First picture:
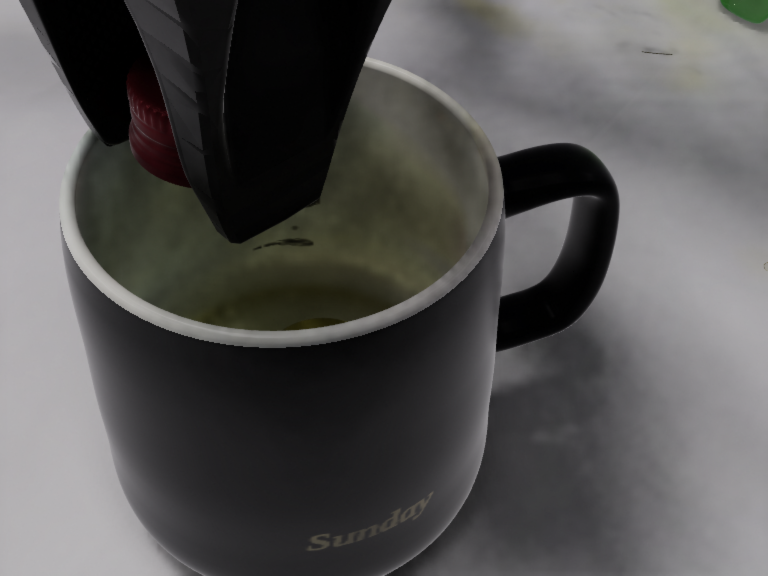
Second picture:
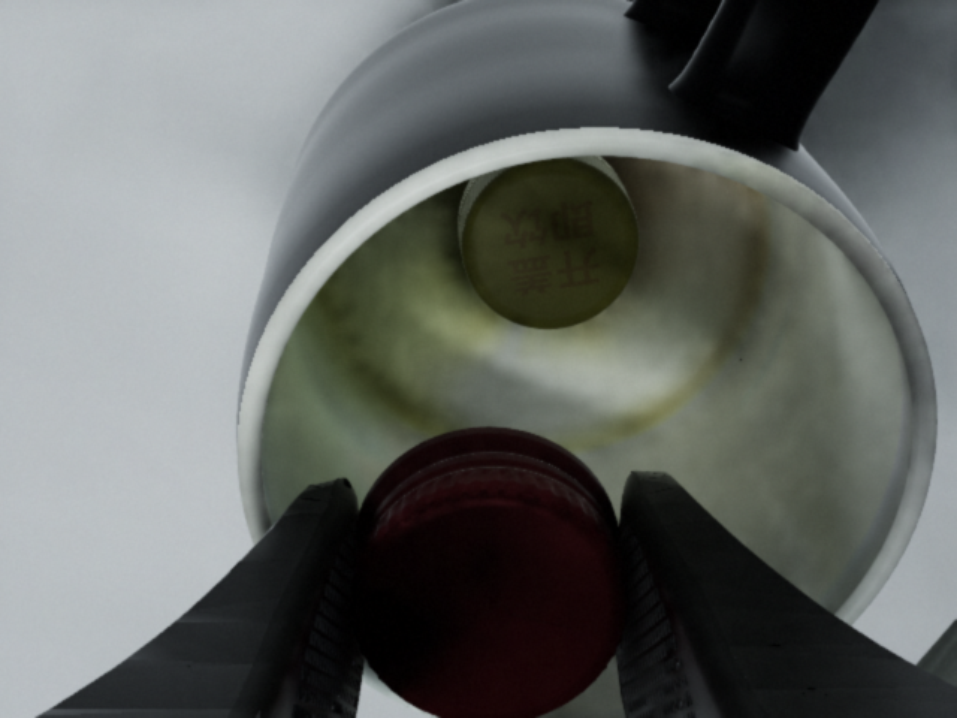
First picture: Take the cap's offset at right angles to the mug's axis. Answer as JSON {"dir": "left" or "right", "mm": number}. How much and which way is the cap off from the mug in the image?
{"dir": "left", "mm": 12}
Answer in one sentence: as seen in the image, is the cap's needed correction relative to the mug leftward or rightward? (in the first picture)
Its needed correction is rightward.
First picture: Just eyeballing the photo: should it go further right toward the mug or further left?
It should go further right.
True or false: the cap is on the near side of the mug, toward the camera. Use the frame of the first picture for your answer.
False
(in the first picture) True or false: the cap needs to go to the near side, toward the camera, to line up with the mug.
True
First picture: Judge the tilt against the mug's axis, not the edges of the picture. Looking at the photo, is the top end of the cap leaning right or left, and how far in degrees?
Right, 5°
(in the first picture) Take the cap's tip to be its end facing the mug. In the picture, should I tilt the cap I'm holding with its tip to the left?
No
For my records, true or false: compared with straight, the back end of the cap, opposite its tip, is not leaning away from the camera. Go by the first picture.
False
